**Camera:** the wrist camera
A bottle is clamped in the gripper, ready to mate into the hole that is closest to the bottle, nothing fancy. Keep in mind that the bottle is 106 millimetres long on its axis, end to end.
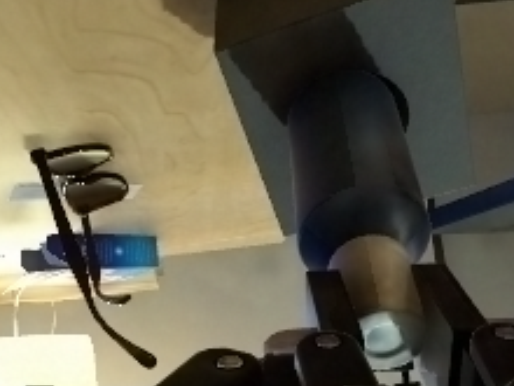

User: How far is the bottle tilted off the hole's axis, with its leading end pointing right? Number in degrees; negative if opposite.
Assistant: -1

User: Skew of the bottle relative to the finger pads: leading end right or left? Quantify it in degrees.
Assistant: 0°

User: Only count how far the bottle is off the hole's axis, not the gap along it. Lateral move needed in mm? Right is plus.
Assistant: 2.9 mm

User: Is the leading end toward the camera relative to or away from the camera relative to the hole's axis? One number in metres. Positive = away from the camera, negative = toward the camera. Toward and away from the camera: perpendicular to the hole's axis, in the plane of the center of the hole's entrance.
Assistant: -0.0058
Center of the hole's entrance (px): (351, 125)
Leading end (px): (340, 116)
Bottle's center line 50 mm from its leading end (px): (360, 202)
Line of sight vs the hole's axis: 31°
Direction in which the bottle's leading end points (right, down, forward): [0.01, -0.71, 0.70]
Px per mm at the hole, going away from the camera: 2.6
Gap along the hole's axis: 0.0030 m
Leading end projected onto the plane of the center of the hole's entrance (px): (339, 112)
